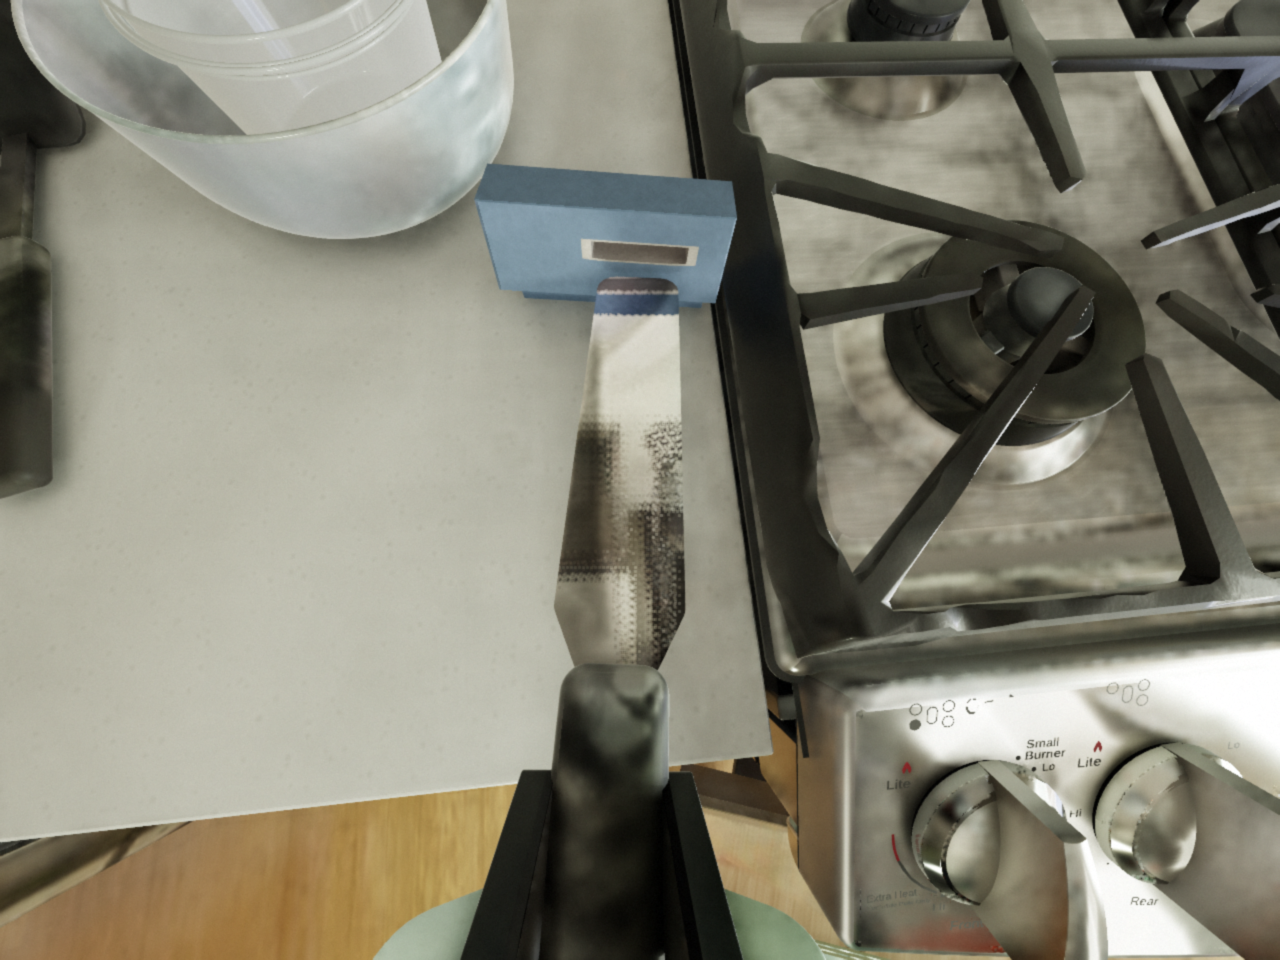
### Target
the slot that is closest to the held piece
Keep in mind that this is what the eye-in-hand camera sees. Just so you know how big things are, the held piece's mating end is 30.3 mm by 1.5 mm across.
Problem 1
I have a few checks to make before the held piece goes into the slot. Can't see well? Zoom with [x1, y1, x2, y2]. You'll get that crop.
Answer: [490, 130, 860, 500]
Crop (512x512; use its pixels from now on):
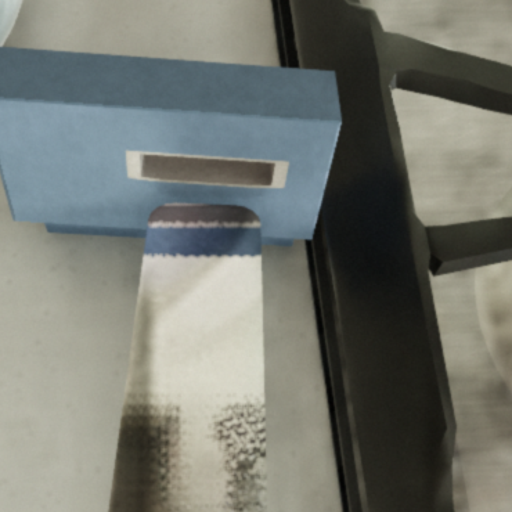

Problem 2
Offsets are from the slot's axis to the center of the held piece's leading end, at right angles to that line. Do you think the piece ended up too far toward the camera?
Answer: No

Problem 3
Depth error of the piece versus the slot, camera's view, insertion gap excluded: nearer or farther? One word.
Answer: farther

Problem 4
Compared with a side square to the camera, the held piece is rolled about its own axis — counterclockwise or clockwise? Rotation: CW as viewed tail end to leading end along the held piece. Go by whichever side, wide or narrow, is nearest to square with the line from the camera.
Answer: Counterclockwise

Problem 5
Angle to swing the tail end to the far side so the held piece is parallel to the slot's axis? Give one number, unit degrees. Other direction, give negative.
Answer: -1

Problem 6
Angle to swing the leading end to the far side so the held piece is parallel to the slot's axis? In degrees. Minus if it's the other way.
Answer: 1

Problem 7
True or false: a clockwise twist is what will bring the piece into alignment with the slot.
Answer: True

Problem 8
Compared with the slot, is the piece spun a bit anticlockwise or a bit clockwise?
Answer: anticlockwise
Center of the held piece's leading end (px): (205, 205)
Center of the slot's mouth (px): (207, 170)
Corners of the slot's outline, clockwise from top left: (139, 153), (275, 163), (271, 186), (140, 178)
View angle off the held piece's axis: 38 degrees
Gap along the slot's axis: 4 mm
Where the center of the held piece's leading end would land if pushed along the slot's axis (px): (205, 196)
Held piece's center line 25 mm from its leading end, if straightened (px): (202, 270)
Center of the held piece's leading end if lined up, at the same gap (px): (206, 180)
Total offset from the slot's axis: 7 mm
